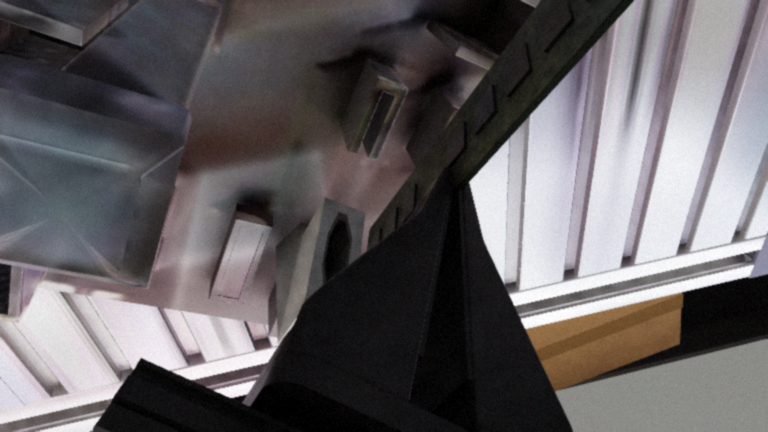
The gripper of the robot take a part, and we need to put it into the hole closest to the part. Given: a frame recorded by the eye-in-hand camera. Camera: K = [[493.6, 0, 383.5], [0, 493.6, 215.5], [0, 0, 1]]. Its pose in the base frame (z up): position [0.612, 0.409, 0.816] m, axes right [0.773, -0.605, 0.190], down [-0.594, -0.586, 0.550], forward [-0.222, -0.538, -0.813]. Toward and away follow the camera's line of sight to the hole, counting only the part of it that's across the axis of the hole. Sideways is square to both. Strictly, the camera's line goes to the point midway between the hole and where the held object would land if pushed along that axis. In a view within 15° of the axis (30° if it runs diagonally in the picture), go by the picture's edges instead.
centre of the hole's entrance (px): (337, 253)
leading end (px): (366, 261)
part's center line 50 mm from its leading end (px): (429, 185)
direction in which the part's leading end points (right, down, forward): [-0.42, 0.55, 0.73]
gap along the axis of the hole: 14.2 mm
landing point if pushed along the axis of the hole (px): (352, 280)
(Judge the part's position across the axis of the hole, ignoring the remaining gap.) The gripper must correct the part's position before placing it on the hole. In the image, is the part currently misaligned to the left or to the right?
To the right
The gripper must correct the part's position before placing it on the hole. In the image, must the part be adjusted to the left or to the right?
To the left
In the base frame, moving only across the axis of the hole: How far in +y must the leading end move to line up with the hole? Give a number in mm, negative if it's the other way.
7.5
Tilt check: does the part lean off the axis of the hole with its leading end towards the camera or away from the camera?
away
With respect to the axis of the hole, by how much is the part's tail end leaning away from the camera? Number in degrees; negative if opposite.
-4
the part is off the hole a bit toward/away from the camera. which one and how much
toward, 6.7 mm
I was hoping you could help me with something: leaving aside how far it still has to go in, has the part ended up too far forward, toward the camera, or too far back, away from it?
forward
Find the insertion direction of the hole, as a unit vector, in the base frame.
[-0.84, -0.44, -0.31]
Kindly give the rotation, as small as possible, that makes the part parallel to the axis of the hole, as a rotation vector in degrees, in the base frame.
[-1, 3, -2]
